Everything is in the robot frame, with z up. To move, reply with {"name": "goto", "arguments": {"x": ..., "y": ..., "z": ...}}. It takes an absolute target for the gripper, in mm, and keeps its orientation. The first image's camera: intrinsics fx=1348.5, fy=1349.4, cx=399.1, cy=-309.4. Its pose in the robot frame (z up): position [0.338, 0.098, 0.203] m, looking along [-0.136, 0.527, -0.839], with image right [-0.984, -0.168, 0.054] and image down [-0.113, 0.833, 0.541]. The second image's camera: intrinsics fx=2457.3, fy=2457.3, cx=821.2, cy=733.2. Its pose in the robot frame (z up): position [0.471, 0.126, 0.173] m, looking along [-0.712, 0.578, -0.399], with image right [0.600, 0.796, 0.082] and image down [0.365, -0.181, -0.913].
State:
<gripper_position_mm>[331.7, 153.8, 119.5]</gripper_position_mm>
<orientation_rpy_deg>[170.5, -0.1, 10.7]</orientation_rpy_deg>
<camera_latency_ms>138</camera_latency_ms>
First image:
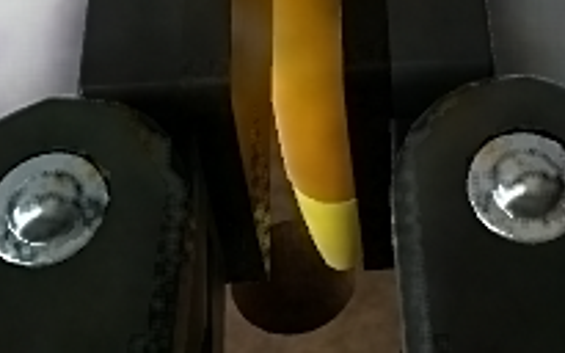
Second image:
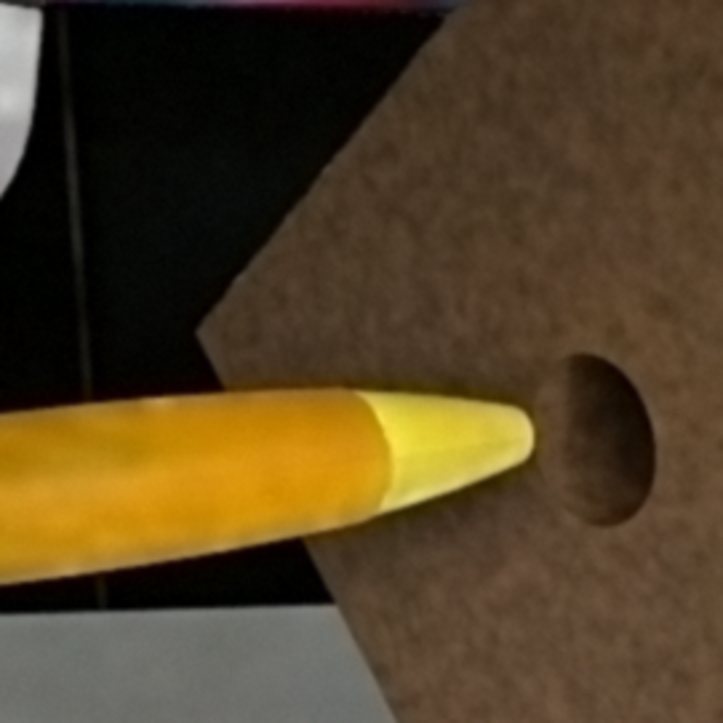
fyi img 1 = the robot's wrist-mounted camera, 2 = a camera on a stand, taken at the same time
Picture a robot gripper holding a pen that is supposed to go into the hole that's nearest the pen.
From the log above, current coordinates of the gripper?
[331.7, 153.8, 119.5]

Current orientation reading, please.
[170.5, -0.1, 10.7]
